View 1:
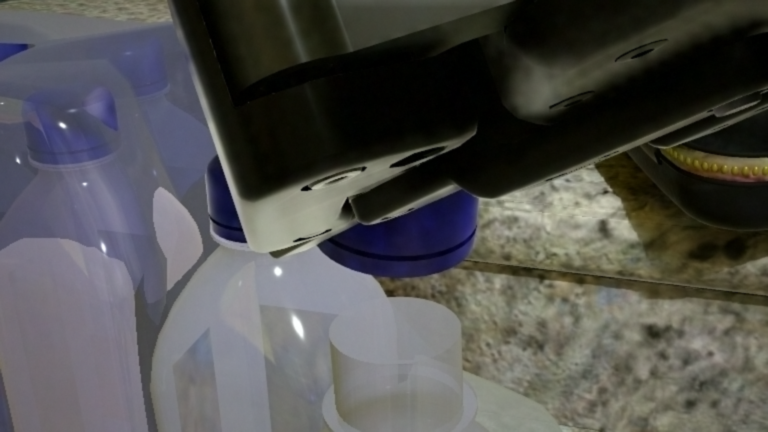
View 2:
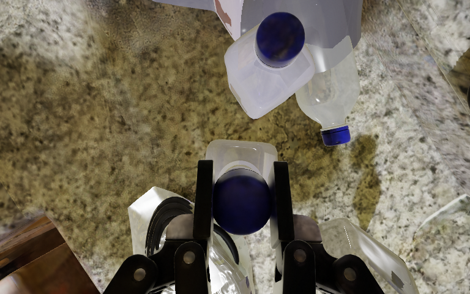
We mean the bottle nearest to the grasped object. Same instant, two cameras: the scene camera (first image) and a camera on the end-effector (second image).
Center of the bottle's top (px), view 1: (394, 328)
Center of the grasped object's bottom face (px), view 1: (393, 233)
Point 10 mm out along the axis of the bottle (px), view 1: (393, 282)
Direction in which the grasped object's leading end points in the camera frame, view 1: [-0.06, 0.86, 0.50]
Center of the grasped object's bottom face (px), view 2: (240, 194)
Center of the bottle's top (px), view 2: (240, 187)
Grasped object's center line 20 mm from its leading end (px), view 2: (241, 209)
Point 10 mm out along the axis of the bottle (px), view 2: (240, 190)
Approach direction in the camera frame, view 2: [0.01, -0.02, 1.00]
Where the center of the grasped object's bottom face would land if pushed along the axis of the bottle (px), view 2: (240, 187)
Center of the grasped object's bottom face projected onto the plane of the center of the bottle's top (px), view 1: (397, 328)

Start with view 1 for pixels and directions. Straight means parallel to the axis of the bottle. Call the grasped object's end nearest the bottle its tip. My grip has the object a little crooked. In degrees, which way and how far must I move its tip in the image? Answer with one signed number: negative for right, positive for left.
-6°

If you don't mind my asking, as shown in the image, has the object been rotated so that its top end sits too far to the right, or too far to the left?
Its top end sits 6° too far to the right.

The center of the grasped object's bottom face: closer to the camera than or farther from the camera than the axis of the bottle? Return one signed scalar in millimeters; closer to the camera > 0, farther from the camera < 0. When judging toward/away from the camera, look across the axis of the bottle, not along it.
0.0

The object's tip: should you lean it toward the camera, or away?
toward

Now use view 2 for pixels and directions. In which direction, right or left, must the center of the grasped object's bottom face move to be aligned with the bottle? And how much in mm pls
Left, 0.3 mm
